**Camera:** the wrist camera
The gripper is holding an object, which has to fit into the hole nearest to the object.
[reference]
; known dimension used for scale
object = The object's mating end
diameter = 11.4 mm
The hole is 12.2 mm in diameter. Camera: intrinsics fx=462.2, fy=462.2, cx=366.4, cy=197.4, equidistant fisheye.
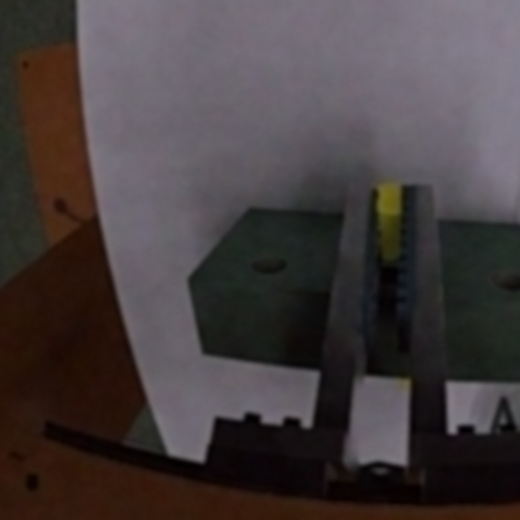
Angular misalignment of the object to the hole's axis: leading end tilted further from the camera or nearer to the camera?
Further
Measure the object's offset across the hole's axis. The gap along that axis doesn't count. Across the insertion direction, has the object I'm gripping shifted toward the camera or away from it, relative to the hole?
It has shifted away from the camera.
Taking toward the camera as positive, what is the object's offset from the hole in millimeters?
-4 mm
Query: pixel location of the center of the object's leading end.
(388, 251)
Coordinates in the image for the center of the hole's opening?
(388, 274)
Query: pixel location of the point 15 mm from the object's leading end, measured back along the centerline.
(390, 220)
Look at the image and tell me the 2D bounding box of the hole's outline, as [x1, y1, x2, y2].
[368, 265, 407, 285]
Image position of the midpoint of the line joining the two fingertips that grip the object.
(392, 213)
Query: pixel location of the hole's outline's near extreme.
(387, 285)
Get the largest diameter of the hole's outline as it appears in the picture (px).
38
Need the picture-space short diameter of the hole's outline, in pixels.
19
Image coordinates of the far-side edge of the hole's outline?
(388, 265)
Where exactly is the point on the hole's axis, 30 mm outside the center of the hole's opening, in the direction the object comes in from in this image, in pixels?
(392, 185)
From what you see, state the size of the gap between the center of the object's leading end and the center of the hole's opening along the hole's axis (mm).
6
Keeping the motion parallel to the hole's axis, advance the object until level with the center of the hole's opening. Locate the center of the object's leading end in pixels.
(388, 268)
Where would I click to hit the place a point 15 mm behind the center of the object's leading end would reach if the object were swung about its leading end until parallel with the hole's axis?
(390, 208)
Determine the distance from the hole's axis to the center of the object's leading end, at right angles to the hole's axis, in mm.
4
